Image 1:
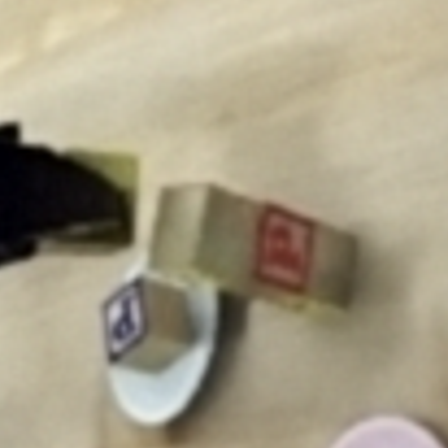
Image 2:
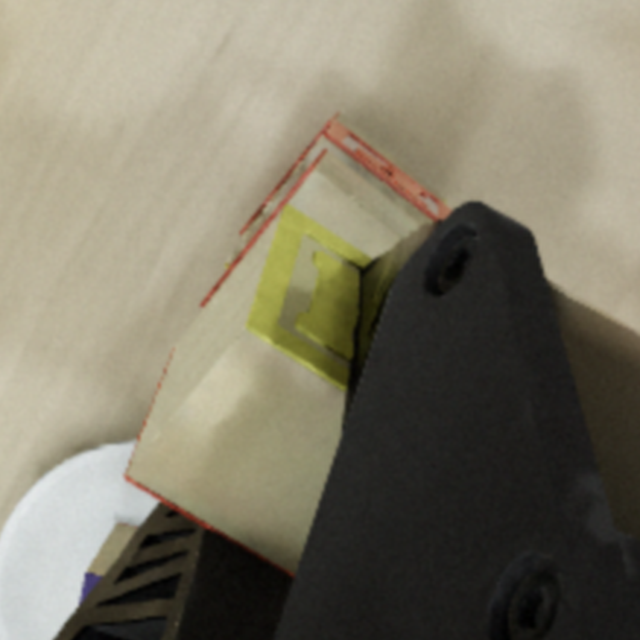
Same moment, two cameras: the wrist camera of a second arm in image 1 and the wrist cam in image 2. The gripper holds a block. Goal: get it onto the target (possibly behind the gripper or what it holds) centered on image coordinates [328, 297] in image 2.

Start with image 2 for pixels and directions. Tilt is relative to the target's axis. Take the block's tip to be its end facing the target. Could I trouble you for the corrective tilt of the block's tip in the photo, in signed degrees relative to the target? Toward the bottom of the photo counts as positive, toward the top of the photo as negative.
+21°
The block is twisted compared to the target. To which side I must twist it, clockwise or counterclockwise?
Clockwise
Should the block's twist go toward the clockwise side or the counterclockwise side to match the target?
clockwise
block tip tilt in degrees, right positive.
4
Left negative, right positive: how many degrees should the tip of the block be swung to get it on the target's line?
-4°
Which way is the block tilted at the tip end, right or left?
Right
